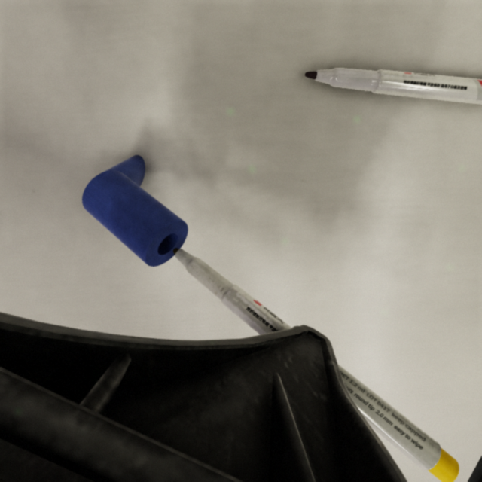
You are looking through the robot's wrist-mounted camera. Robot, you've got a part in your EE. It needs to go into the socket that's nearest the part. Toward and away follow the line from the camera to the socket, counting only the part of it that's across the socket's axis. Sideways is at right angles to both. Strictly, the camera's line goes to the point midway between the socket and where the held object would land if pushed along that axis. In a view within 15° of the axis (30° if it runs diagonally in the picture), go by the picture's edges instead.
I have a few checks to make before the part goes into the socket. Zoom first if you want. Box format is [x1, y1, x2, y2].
[130, 210, 240, 320]
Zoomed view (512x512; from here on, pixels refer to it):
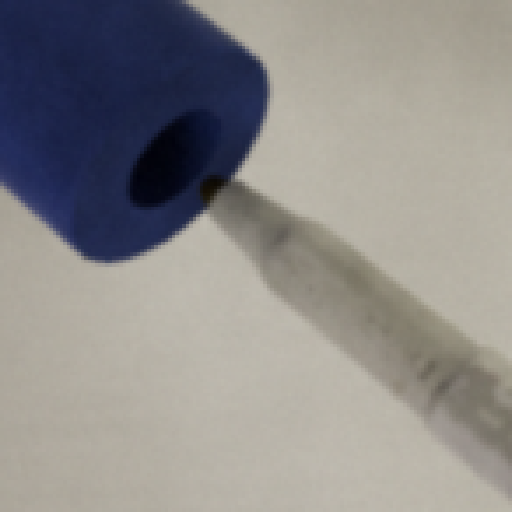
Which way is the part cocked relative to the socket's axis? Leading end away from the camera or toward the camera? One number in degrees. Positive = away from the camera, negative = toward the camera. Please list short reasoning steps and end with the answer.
If it were straight, the part would be seen about 63° from end-on
It's seen about 68° from end-on
Its tail end leans 68 - 63 = 5° away from the camera, so its leading end points toward the camera
Final answer: -5
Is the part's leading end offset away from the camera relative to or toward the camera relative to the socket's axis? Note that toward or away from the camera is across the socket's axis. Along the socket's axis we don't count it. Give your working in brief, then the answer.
Leading end at (204, 182), socket at (175, 159)
Gap along the axis ≈ 1.0 mm
Pushed straight in, it lands at (197, 176)
Its miss has a component of 27.8 px away from the camera
Scale that way ≈ 4.98 px/mm
Offset = 27.8 / 4.98 = 5.6 mm
Final answer: Away
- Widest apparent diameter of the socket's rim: 124 px
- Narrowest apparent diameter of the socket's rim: 58 px
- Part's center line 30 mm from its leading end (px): (445, 377)
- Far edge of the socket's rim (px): (197, 177)
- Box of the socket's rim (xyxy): [128, 109, 221, 208]
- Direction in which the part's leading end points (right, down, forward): [-0.78, -0.58, 0.22]
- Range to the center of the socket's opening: 13.2 cm
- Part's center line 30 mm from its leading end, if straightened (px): (438, 376)
